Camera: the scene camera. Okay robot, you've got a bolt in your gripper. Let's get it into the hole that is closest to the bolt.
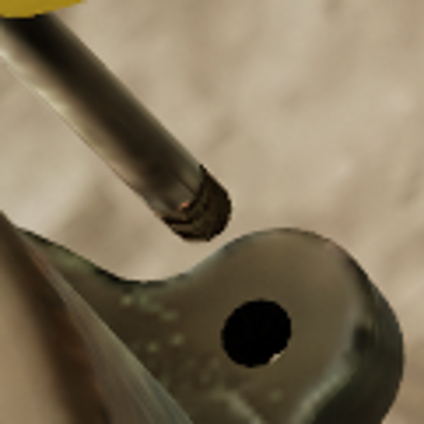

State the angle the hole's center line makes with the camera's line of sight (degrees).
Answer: 29°
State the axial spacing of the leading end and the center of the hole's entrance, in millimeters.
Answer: 23 mm
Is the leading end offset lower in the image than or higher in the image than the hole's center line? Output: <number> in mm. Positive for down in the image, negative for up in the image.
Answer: 0
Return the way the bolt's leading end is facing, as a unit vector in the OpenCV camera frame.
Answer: [0.36, 0.38, 0.85]
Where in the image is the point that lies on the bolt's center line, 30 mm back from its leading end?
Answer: (65, 73)
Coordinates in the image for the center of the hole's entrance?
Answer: (256, 333)
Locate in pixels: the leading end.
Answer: (202, 214)
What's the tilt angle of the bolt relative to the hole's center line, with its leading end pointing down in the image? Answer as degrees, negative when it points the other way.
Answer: -2
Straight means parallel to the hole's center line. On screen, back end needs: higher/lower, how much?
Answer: Higher, 2°
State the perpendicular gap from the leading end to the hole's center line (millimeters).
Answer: 3 mm
